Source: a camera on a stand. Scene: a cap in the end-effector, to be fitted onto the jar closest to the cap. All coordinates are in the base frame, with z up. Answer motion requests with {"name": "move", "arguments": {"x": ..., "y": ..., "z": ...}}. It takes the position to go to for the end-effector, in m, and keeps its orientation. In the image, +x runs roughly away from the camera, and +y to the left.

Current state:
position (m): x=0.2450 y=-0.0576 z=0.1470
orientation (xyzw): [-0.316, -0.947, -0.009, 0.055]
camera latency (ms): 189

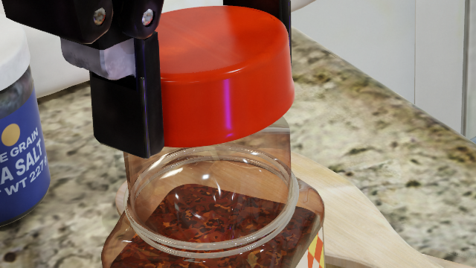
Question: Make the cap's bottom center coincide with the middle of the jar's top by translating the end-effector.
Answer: {"name": "move", "arguments": {"x": 0.2371, "y": -0.0584, "z": 0.1407}}
